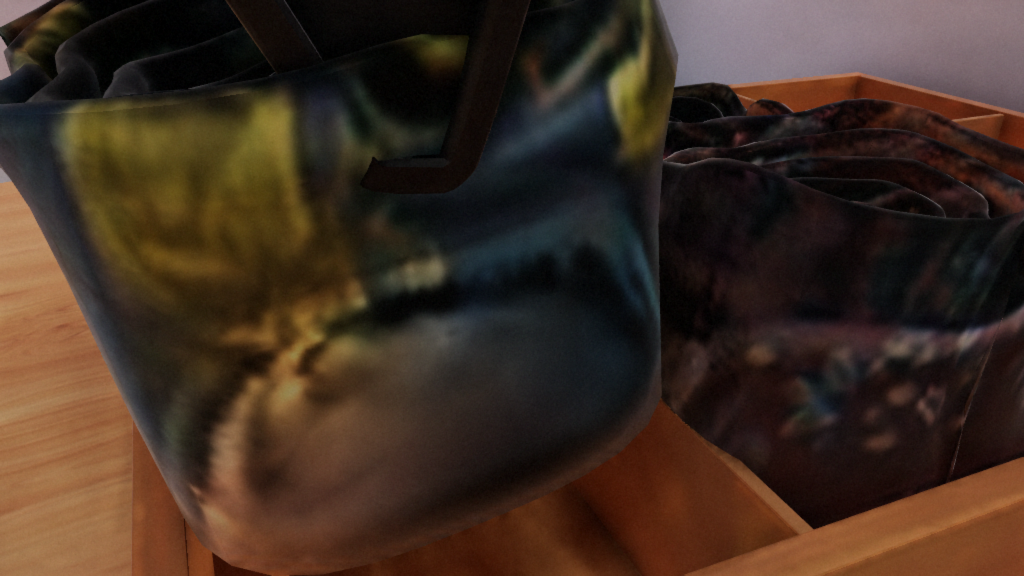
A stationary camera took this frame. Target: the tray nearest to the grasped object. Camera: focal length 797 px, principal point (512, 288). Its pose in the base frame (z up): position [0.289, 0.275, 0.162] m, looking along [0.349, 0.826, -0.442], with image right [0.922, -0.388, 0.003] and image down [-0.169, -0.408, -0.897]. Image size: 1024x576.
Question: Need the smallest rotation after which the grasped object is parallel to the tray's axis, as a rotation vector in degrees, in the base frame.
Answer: [-4, 9, 0]
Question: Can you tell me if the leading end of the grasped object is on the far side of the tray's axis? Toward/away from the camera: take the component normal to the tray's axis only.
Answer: yes
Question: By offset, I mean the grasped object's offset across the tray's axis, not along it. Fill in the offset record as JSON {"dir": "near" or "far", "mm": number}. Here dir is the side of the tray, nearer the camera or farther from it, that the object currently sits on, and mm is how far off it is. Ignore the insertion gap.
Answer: {"dir": "far", "mm": 10.8}
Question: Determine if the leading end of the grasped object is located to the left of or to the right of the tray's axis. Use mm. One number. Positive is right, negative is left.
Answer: -5.8
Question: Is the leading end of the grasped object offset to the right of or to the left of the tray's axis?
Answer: left
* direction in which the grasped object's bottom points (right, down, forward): [0.12, 0.83, 0.55]
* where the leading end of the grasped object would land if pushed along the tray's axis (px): (407, 409)
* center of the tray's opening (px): (442, 443)
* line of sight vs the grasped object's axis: 53 degrees
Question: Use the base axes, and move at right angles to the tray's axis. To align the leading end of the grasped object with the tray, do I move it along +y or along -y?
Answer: -y
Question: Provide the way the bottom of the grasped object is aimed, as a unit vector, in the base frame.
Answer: [0.16, 0.07, -0.98]
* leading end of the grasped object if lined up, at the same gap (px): (440, 391)
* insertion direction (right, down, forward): [0.00, 0.90, 0.44]
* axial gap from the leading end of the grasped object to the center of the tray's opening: 10.3 mm
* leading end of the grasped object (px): (403, 359)
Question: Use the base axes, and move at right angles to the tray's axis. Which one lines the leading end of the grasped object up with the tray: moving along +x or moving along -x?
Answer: +x
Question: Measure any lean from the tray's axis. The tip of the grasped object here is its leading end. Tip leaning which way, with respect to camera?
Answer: Away from the camera.
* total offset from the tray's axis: 12.3 mm
